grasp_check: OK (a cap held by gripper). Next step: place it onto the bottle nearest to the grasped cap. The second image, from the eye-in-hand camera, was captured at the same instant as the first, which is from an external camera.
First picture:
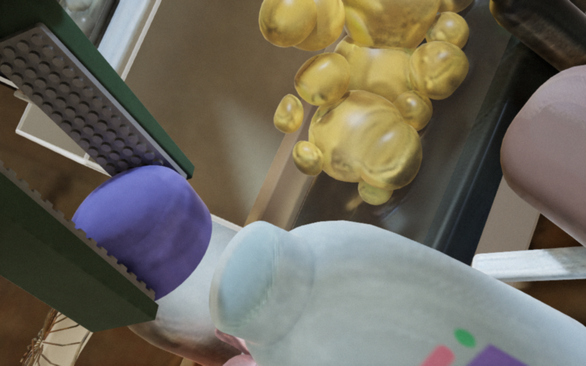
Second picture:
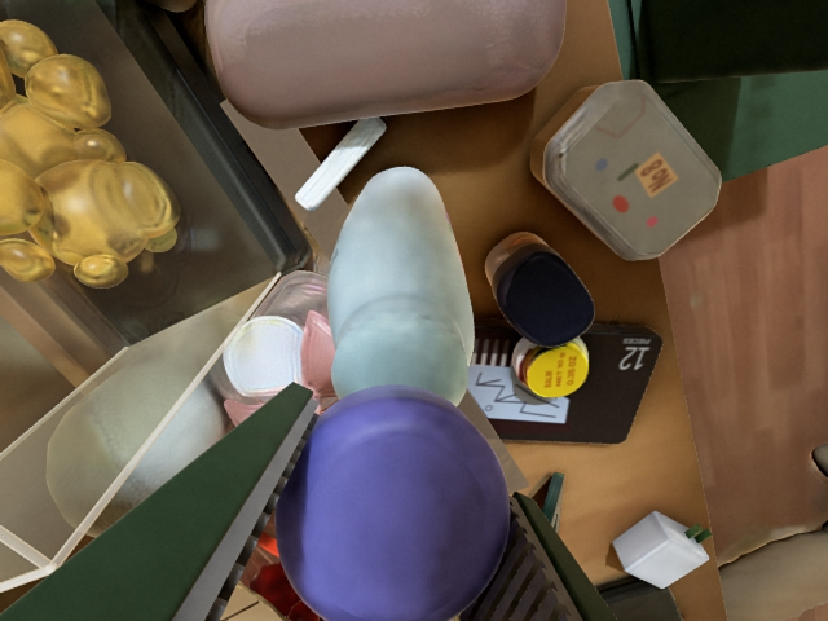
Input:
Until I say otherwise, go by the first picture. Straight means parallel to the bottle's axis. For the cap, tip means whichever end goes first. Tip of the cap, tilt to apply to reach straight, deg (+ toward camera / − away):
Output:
19°
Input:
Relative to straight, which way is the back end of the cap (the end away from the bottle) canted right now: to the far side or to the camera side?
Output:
Camera side
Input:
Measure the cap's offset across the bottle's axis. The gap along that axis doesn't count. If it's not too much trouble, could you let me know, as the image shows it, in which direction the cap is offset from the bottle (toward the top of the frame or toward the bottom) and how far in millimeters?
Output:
Toward the bottom of the frame, 2 mm
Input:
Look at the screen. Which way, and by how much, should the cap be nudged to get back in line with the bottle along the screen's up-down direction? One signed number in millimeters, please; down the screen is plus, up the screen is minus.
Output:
-2 mm
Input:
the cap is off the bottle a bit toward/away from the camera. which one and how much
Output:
away, 3 mm
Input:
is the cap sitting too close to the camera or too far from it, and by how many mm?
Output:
too far from the camera, 3 mm
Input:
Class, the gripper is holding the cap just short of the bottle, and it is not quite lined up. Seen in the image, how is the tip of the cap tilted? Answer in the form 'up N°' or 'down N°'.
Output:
down 20°
